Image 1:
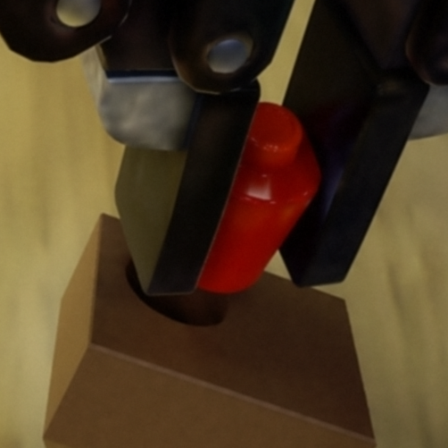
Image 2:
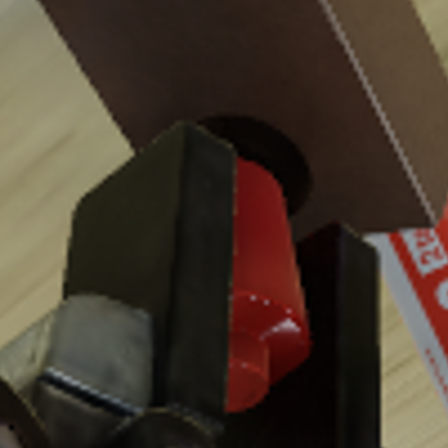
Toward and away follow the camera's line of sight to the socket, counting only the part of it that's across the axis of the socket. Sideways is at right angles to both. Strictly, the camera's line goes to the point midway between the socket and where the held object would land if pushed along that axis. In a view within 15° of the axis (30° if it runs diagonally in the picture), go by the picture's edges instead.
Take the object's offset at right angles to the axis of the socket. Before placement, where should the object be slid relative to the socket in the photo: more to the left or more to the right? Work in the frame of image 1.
It should be slid more to the left.
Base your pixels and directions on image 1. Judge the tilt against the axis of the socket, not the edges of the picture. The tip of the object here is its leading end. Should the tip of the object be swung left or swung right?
It should be swung left.
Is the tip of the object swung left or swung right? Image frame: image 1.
It's swung right.
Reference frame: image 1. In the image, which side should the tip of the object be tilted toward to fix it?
Left
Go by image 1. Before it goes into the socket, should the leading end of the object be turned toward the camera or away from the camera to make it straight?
toward
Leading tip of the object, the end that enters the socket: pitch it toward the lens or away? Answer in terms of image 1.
Toward the lens
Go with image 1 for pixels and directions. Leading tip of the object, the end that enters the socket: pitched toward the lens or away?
Away
